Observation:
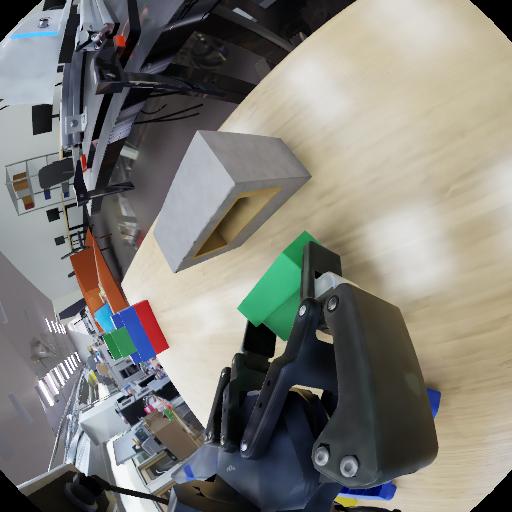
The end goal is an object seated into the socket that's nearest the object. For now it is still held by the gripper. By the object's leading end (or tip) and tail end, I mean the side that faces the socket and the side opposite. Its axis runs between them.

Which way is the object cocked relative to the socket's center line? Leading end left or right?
Left
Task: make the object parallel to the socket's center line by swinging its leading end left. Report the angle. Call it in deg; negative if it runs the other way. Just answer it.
-14.9
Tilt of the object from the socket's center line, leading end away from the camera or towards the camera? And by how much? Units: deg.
Away, 0.9°
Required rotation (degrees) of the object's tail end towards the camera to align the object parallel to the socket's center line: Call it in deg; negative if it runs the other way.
-0.9
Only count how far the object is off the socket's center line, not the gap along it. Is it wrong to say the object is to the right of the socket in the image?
No
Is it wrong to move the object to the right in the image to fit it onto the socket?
Yes
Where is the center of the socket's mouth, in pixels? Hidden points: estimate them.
[232, 226]
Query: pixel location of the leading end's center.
[268, 272]
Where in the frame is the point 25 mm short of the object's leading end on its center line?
[297, 299]
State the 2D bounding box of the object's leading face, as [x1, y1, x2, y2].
[235, 229, 305, 309]
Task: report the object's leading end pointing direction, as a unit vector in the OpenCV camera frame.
[-0.73, -0.66, 0.14]
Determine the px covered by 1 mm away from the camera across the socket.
0.5
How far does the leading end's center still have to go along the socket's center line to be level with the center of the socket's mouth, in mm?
37 mm
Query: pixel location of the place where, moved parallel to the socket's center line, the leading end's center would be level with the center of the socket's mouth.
[237, 224]
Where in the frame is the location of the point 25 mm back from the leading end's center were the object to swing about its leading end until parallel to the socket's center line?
[289, 305]
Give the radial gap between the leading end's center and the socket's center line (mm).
4 mm
